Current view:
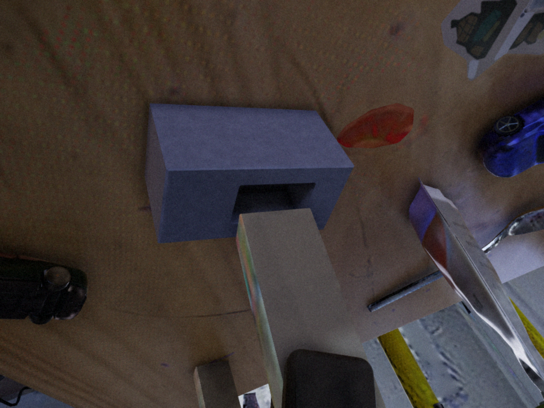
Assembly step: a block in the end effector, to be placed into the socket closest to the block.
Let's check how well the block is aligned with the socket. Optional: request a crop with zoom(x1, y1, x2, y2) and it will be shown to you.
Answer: zoom(150, 140, 380, 370)
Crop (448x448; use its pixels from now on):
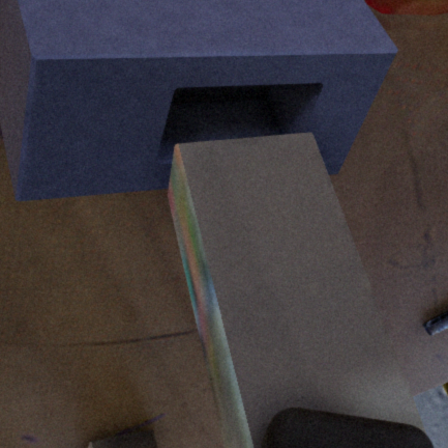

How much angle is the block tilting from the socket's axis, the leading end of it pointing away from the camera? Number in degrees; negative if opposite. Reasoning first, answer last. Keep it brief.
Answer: If it were straight, the block would be seen about 53° from end-on
It's seen about 55° from end-on
Its tail end leans 55 - 53 = 2° further from the camera, so its leading end points nearer to the camera
So: -2

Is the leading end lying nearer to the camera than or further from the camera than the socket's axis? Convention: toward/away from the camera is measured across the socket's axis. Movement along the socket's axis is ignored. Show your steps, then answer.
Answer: Leading end at (238, 163), socket at (239, 123)
Gap along the axis ≈ 6.7 mm
Pushed straight in, it lands at (226, 136)
Its miss has a component of 6.2 px further from the camera
Scale that way ≈ 3.5 px/mm
Offset = 6.2 / 3.5 = 1.8 mm
So: further

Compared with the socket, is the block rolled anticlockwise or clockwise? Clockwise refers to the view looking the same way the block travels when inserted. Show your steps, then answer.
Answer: Across its leading end, its midline runs from (169, 169) to (304, 156)
Matched to the socket, that would run from (171, 163) to (301, 162)
So it's rolled about 7° anticlockwise
So: anticlockwise

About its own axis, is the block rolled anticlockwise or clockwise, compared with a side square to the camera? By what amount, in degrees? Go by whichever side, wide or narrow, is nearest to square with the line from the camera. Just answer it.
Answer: clockwise, 18 degrees
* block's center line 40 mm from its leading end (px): (299, 375)
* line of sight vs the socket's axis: 50 degrees
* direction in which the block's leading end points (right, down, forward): [-0.23, -0.76, 0.61]
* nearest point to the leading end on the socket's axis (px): (251, 150)
